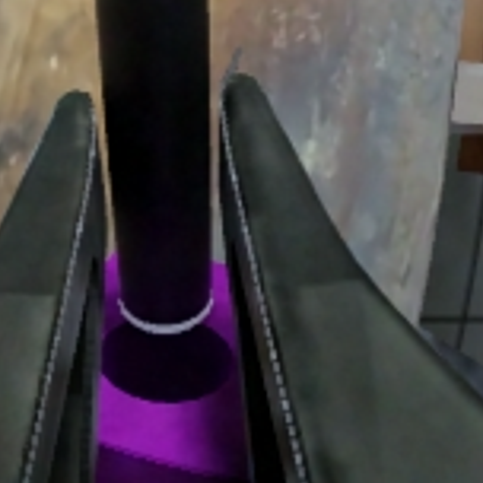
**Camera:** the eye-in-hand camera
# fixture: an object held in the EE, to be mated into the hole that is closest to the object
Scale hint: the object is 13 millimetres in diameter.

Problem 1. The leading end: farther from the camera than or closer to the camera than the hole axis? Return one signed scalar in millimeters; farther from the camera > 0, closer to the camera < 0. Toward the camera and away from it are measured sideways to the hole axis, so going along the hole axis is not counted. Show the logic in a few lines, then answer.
Leading end at (166, 308), hole at (165, 357)
Gap along the axis ≈ 4.7 mm
Pushed straight in, it lands at (164, 330)
Its miss has a component of 26.4 px farther from the camera
Scale that way ≈ 4.48 px/mm
Offset = 26.4 / 4.48 = 5.9 mm
=> 5.9

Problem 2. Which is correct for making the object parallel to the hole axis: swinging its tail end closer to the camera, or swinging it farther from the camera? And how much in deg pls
Farther, 8°
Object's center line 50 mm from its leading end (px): (153, 21)
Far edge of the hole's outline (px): (170, 315)
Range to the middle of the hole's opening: 12.8 cm
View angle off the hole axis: 45°
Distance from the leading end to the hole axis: 5.9 mm
